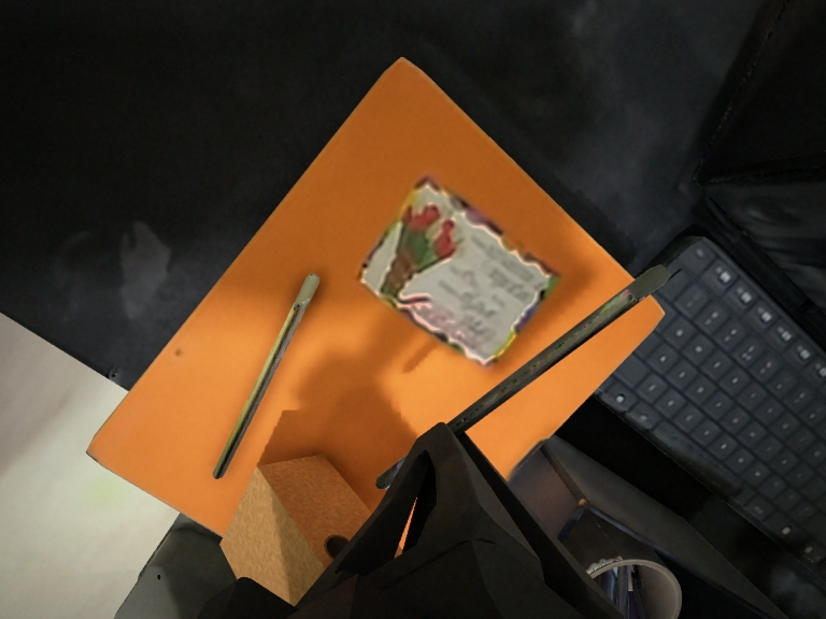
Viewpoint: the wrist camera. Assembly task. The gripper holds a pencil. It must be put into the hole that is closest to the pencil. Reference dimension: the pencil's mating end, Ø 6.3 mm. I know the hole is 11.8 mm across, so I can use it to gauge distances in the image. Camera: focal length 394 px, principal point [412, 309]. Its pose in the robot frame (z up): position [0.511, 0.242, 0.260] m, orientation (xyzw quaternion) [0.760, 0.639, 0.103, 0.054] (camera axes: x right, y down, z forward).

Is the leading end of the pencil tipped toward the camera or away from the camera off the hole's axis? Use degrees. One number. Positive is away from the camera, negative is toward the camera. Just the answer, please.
5
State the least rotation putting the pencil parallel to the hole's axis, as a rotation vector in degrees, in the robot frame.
[-7, -9, 19]
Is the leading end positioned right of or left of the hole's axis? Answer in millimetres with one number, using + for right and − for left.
1.8
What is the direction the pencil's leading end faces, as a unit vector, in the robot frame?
[0.56, -0.80, -0.19]
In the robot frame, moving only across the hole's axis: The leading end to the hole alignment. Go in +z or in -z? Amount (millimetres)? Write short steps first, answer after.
Move right ≈ -1.8 mm, along [0.56, 0.77, 0.30]
Move away from the camera ≈ -4.7 mm, along [0.17, 0.24, -0.95]
z: -1.8 × 0.3 + -4.7 × -0.95 = 3.9 mm
=> +z, 3.9 mm
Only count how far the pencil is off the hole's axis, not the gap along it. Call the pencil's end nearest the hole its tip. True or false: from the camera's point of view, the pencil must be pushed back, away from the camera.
False
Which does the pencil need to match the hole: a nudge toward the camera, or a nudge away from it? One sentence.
It needs a nudge toward the camera.
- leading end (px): [378, 485]
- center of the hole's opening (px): [340, 548]
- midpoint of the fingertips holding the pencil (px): [440, 434]
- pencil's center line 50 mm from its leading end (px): [469, 417]
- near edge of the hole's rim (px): [334, 558]
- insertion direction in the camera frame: [-0.45, 0.88, 0.15]
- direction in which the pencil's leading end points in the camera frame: [-0.72, 0.64, 0.27]
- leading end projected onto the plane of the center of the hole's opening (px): [347, 543]
